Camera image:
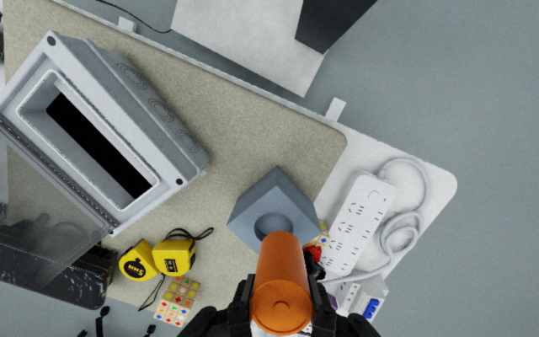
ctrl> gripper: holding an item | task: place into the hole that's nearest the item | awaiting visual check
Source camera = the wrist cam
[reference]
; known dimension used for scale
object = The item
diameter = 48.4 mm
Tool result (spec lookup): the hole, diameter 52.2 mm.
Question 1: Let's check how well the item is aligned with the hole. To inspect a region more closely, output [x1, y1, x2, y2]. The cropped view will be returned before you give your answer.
[220, 147, 410, 337]
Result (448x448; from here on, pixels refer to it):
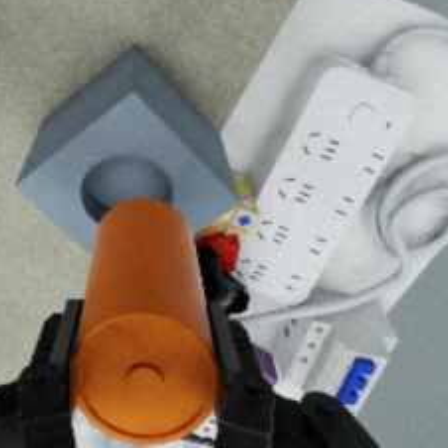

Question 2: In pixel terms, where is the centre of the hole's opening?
(126, 195)

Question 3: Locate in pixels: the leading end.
(144, 243)

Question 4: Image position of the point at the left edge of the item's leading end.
(94, 241)

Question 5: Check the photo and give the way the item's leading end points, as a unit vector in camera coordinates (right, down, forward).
[0.06, -0.16, 0.99]

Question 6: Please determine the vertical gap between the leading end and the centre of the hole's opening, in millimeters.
37.9

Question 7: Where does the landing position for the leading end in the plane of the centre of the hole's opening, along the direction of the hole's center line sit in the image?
(144, 195)

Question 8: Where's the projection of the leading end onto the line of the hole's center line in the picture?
(124, 243)

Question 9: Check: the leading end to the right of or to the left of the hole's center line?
right

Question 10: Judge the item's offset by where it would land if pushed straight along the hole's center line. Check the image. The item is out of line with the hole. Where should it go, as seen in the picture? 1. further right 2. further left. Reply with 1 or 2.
2

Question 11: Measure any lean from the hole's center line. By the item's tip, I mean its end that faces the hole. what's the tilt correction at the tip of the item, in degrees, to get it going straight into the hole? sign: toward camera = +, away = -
+10°

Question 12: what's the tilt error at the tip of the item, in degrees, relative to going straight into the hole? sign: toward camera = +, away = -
-10°
